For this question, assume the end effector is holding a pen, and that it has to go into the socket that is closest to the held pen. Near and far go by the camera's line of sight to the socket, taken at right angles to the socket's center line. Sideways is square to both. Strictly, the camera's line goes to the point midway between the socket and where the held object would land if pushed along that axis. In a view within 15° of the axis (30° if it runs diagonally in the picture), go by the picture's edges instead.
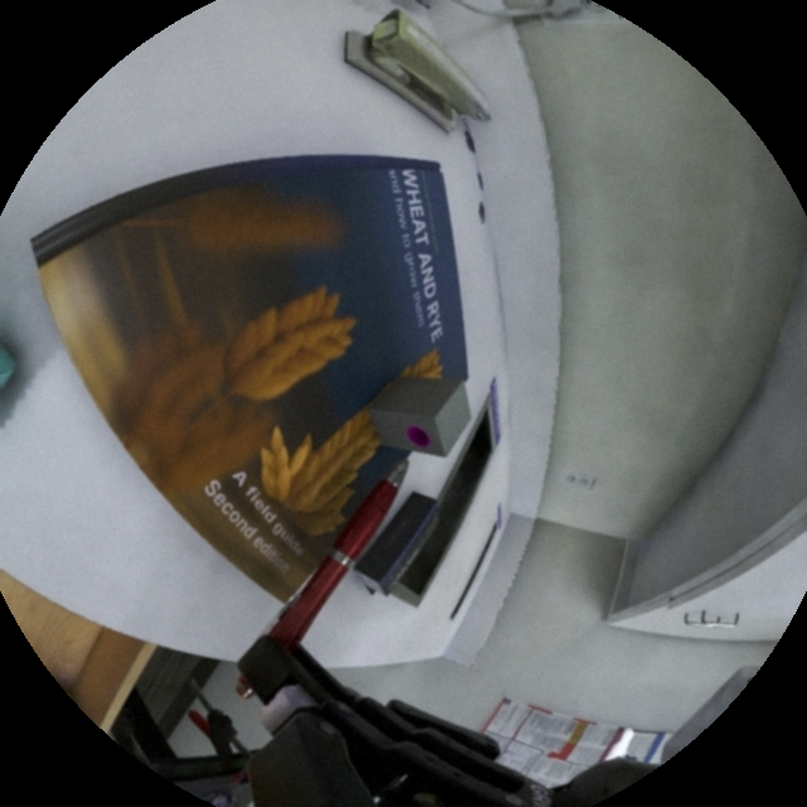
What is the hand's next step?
Tilt the pen's tail end 5 degrees left and 8 degrees to the near side, pivoting on its leading end. Shift the pen 2.2 mm left. Then guide it straight in.
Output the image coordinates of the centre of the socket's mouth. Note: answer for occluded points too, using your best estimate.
x=418, y=436
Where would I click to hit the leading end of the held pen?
x=406, y=459
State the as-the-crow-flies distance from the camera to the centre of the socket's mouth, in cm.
15.5 cm
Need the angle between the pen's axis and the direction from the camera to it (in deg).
66 degrees
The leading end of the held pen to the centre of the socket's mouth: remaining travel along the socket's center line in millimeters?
15.4 mm
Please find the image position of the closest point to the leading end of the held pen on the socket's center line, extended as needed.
x=402, y=457
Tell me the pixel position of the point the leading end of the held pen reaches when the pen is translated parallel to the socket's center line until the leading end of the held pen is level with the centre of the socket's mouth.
x=421, y=439
